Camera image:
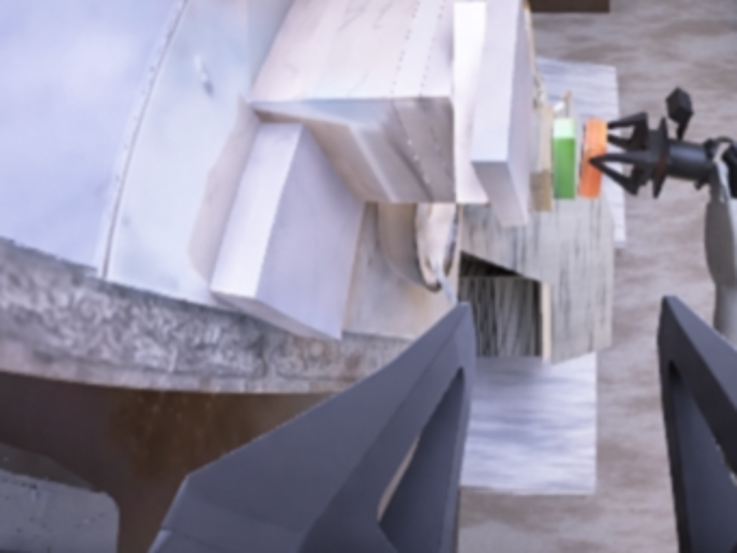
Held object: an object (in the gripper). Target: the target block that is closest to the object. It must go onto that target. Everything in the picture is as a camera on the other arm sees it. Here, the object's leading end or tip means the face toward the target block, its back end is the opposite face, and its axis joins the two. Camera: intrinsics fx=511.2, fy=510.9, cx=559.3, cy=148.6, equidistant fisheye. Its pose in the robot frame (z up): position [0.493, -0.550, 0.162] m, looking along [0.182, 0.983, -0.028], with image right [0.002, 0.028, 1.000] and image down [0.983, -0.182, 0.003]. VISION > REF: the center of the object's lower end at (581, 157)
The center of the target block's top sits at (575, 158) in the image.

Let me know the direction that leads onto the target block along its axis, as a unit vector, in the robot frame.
[0.00, 0.00, -1.00]
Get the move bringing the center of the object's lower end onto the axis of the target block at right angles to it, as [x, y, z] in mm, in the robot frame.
[-5.4, -32.2, 0.0]
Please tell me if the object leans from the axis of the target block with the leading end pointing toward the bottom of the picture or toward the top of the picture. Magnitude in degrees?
up, 6°
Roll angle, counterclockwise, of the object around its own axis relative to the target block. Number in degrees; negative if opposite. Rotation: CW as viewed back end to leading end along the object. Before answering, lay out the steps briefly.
Across its leading end, its midline runs from (578, 181) to (584, 131)
Matched to the target block, that would run from (578, 186) to (584, 127)
So it's rolled about 13° counterclockwise
=> 13
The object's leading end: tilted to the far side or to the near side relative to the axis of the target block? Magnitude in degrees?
0°
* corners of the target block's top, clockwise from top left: (575, 117), (575, 136), (575, 199), (575, 177)
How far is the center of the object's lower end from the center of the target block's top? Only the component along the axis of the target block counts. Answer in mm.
Unclear at this size: roughly 0 to 28 mm. A closer look would settle it.
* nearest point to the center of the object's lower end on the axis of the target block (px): (581, 158)
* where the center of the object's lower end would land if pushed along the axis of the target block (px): (575, 157)
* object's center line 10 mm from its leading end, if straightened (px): (588, 157)
